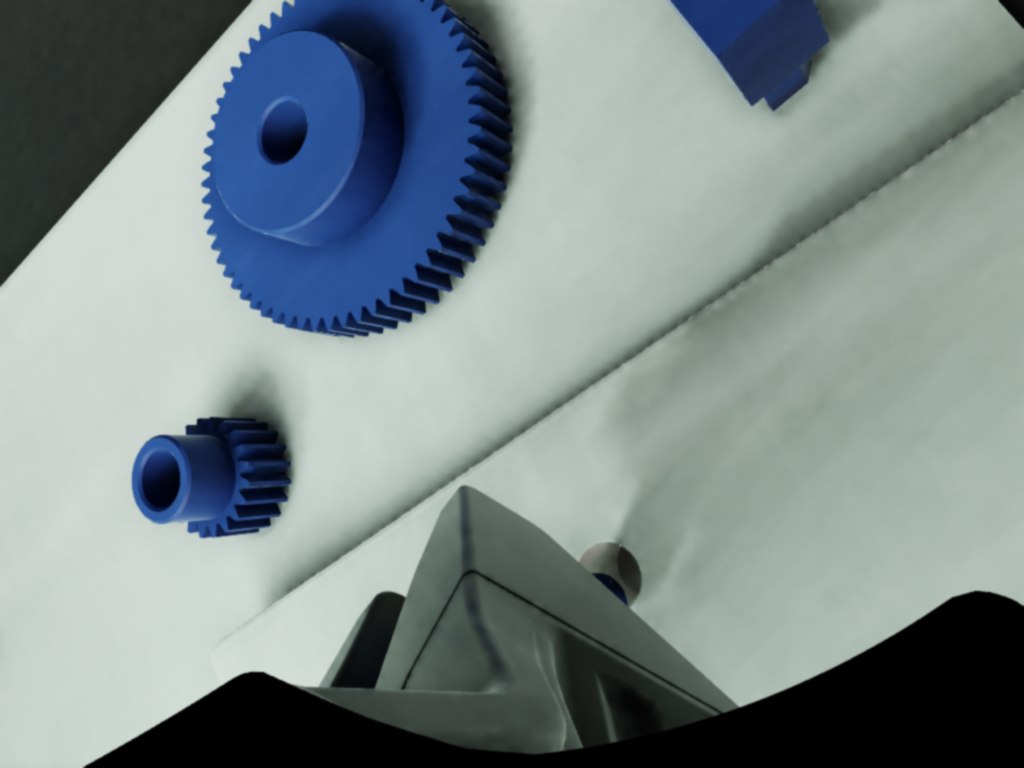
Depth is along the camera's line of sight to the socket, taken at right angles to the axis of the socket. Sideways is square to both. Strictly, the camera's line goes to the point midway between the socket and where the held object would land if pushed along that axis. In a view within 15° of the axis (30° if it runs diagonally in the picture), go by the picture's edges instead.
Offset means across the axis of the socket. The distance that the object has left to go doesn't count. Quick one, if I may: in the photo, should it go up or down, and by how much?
Up, 2.9 mm
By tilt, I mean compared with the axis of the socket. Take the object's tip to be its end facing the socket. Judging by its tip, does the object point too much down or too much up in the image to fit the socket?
down
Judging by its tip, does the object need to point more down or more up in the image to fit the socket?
up
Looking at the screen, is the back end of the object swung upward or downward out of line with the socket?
upward
